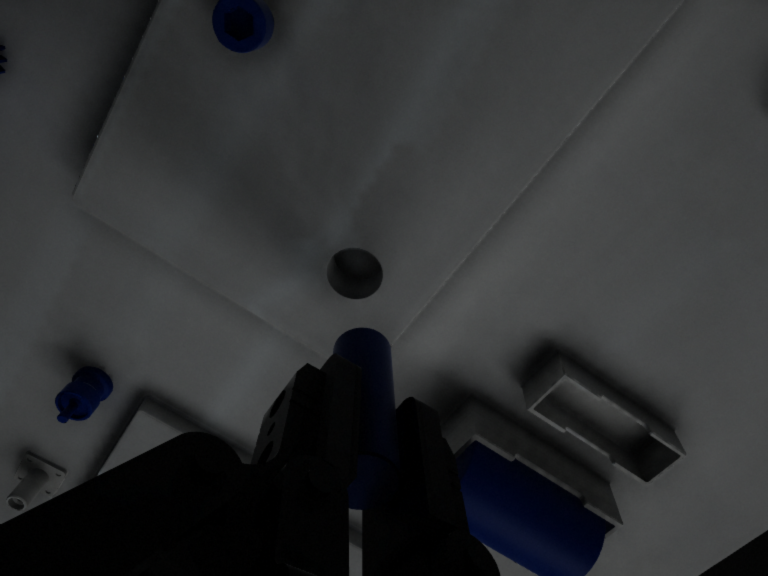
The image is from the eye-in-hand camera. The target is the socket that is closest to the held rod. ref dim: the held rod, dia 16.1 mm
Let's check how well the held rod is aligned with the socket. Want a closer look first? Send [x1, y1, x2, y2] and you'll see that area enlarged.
[220, 190, 550, 520]
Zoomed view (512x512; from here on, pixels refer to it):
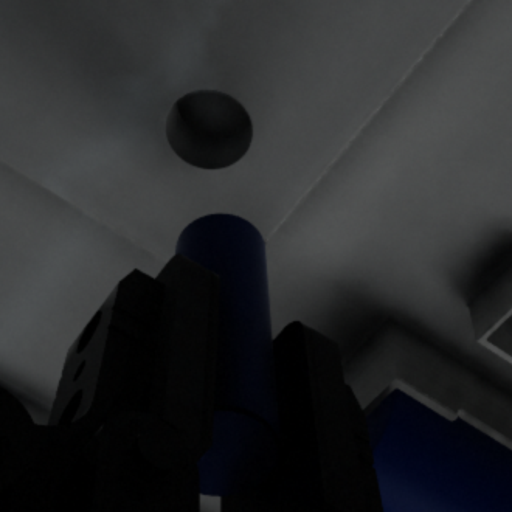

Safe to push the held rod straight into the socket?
No. Swing the held rod's tail end 6.2° left, pivoting on its leading end. Move the held rod 8 mm left and 12 mm to the near side. Then push it straight in.
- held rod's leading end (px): [220, 250]
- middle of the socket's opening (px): [208, 130]
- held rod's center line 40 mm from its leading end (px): [219, 405]
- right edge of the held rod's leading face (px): [264, 258]
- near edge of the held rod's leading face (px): [230, 212]
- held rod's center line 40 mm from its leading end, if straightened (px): [188, 405]
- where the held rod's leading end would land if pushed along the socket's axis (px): [232, 193]
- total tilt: 6.4°
